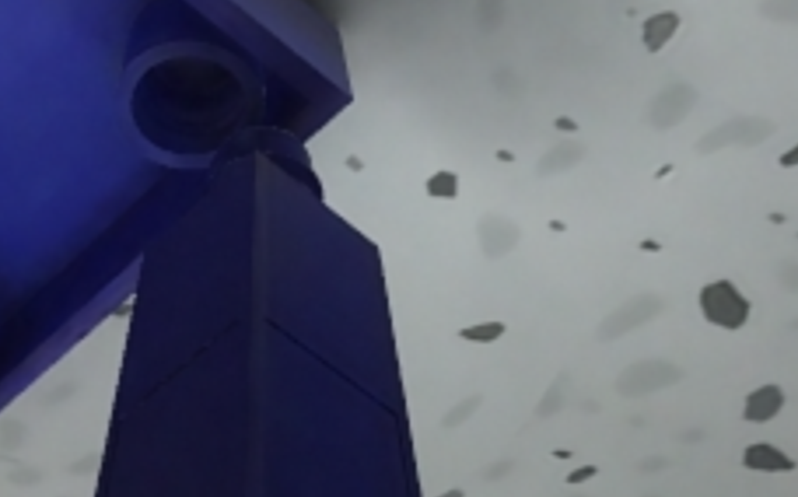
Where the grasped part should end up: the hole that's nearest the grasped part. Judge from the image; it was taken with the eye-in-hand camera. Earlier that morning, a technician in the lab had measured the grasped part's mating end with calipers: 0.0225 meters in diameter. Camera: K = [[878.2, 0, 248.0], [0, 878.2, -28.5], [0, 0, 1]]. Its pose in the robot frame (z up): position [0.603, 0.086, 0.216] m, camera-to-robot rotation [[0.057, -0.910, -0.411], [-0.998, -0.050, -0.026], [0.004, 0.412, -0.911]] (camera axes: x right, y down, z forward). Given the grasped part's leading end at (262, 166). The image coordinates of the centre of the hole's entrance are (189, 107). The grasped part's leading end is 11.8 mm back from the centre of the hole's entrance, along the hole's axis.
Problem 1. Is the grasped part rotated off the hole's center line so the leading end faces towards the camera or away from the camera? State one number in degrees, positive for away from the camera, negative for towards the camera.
2
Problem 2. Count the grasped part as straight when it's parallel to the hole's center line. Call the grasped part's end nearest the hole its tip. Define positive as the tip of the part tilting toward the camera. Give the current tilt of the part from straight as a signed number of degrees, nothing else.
-2
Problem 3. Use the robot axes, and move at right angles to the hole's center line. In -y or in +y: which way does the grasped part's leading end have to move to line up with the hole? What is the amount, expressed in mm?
15.9 mm +y
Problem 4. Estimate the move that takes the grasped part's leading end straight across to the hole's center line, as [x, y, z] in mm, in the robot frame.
[5.9, 15.9, 0.0]
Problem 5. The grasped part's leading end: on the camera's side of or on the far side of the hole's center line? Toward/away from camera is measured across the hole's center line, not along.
Far side
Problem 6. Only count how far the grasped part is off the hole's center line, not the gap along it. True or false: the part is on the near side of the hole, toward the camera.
False
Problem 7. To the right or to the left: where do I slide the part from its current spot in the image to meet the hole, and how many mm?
To the left, 15.8 mm
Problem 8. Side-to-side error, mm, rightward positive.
15.8 mm
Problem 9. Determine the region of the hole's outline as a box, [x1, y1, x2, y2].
[131, 57, 246, 154]
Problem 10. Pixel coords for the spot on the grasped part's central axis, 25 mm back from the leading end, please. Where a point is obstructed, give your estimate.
(260, 247)
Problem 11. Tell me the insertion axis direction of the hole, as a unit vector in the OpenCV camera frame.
[0.00, -0.41, 0.91]
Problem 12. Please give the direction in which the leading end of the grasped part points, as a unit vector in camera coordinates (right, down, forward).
[0.02, -0.37, 0.93]
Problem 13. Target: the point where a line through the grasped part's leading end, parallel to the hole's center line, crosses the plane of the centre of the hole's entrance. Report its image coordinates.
(261, 133)
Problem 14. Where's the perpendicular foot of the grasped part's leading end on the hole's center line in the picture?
(185, 139)
